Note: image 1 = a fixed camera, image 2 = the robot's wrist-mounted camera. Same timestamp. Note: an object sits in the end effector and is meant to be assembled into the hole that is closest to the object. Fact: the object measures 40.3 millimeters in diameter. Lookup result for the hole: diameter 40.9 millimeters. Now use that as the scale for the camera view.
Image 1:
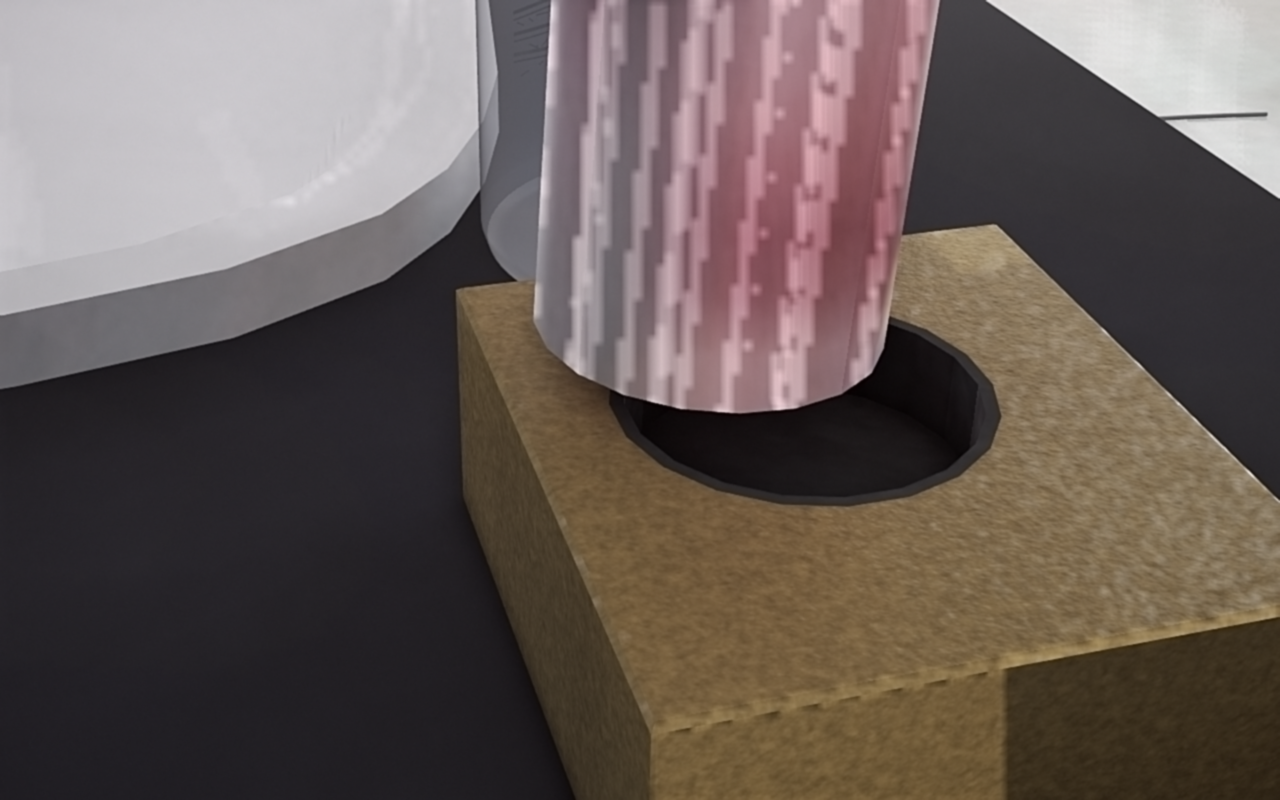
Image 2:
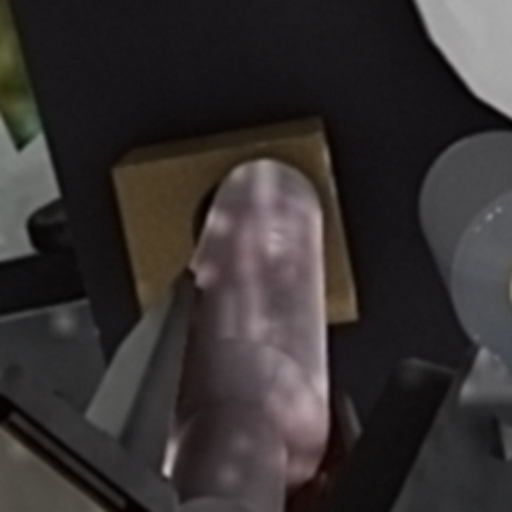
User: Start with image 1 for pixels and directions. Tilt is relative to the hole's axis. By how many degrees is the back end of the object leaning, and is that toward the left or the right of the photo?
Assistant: 3°, toward the right.
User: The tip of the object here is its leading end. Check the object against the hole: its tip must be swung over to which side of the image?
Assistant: Right
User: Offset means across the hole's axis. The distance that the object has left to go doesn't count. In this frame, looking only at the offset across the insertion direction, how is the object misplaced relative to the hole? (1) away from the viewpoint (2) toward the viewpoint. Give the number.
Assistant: 1
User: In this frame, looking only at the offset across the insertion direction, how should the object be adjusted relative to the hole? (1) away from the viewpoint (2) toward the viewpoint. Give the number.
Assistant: 2
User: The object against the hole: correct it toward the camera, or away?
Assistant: toward the camera
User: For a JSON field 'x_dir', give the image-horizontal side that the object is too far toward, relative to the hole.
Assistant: left
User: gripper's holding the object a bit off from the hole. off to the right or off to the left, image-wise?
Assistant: to the left
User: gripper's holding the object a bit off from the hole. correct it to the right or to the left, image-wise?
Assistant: to the right
